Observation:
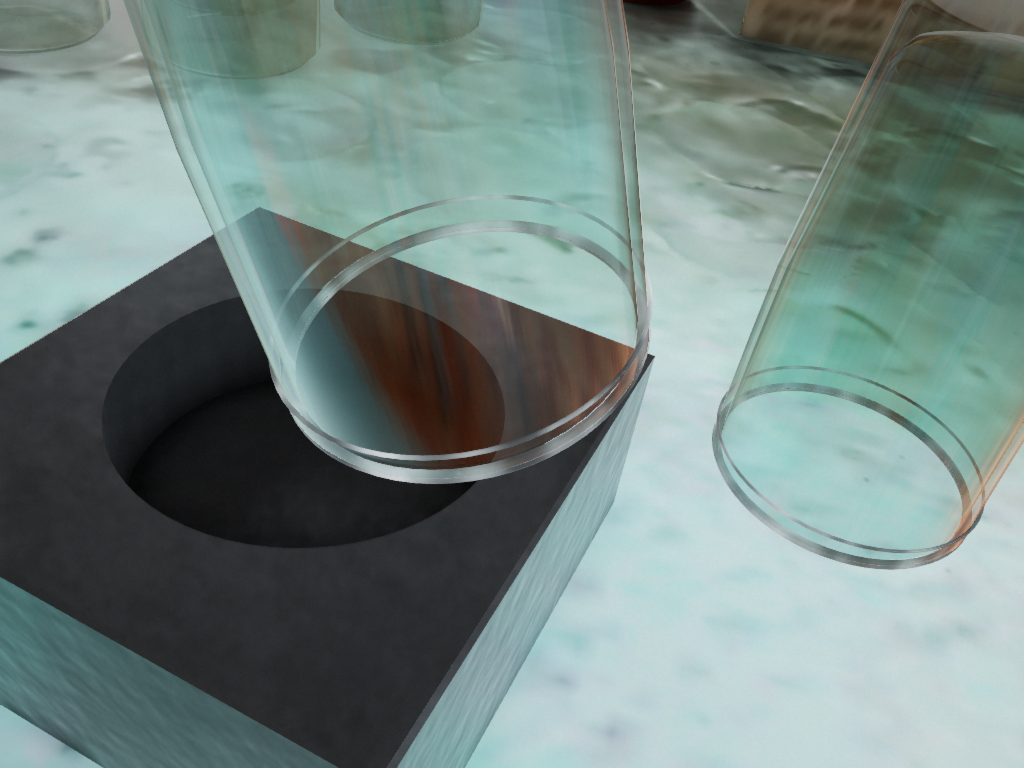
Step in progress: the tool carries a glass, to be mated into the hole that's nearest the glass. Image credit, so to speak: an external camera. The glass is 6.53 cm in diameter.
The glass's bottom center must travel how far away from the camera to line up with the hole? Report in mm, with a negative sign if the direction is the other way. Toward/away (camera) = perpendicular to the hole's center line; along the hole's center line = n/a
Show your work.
Bottom at (464, 338), hole at (312, 397)
Gap along the axis ≈ 11.2 mm
Pushed straight in, it lands at (459, 388)
Its miss has a component of 16.0 px farther from the camera
Scale that way ≈ 3.61 px/mm
Offset = 16.0 / 3.61 = 4.4 mm
Answer: -4.4
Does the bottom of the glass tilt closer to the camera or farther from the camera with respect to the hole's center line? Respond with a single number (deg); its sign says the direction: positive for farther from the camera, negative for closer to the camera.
+6
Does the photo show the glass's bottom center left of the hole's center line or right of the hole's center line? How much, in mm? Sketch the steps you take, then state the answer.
Bottom at (464, 338), hole at (312, 397)
Gap along the axis ≈ 11.2 mm
Pushed straight in, it lands at (459, 388)
Its miss has a component of 146.3 px right
Scale that way ≈ 5.64 px/mm
Offset = 146.3 / 5.64 = 25.9 mm
Answer: 25.9 mm right
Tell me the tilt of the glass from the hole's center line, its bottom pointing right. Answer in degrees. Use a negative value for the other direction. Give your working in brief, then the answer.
Bottom at (464, 338)
50 mm back along its center line: (399, 72)
If it were straight, that would be at (497, 53)
The difference has a component of 98.2 px left
At about 7.28 px/mm, that's 98.2 / 7.28 = 13.5 mm
Its tail end leans asin(13.5 / 50) = 16° that way, so its bottom points right
Answer: +16
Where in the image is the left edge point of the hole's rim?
(108, 388)
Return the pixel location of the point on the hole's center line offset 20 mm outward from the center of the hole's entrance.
(310, 303)
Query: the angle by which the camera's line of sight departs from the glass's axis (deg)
48
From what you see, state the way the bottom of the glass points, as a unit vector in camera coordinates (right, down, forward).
[0.14, 0.69, 0.71]
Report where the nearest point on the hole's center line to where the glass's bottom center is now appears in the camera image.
(311, 346)
